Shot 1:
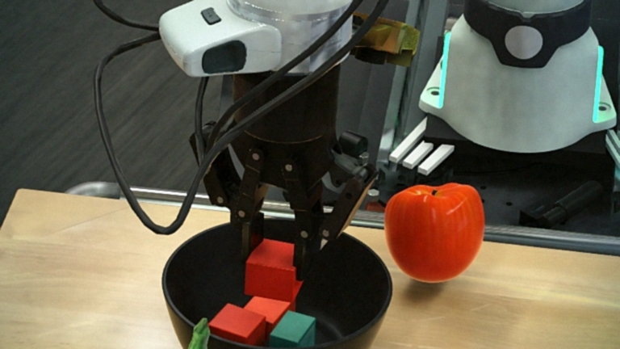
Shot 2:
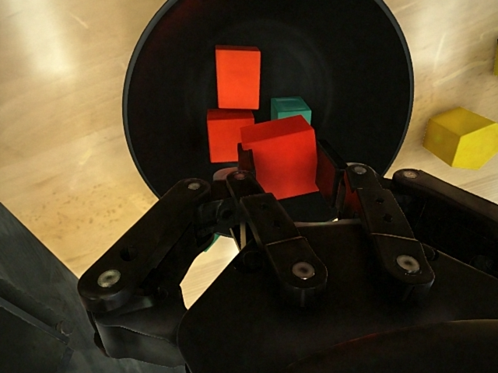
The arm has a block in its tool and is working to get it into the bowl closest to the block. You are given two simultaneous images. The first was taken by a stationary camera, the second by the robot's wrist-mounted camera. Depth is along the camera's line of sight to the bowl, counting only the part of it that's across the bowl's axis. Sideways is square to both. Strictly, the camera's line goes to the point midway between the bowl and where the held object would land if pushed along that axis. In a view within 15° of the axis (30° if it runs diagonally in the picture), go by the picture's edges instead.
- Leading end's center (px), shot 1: [274, 286]
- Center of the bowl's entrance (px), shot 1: [277, 281]
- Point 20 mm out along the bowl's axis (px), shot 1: [278, 258]
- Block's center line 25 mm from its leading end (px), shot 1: [276, 257]
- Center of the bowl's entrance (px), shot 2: [272, 134]
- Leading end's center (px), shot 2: [275, 148]
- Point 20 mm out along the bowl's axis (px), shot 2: [278, 149]
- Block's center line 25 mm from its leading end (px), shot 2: [282, 166]
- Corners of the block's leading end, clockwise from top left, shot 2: [239, 127], [301, 112], [308, 168], [252, 181]
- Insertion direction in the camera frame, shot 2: [-0.09, -0.54, 0.84]
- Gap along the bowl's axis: 1.3 mm
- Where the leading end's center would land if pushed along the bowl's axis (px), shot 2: [275, 147]
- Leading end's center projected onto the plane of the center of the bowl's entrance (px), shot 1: [274, 288]
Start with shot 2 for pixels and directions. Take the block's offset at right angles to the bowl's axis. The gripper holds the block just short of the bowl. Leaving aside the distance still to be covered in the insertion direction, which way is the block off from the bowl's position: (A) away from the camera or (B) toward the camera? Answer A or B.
A
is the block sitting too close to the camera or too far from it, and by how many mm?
too far from the camera, 8.9 mm
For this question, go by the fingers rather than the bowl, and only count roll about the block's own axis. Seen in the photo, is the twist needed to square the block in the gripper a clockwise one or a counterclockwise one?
It's a clockwise twist.
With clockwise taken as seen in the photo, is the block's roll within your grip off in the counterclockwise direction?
Yes
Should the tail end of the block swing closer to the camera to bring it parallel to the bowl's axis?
No
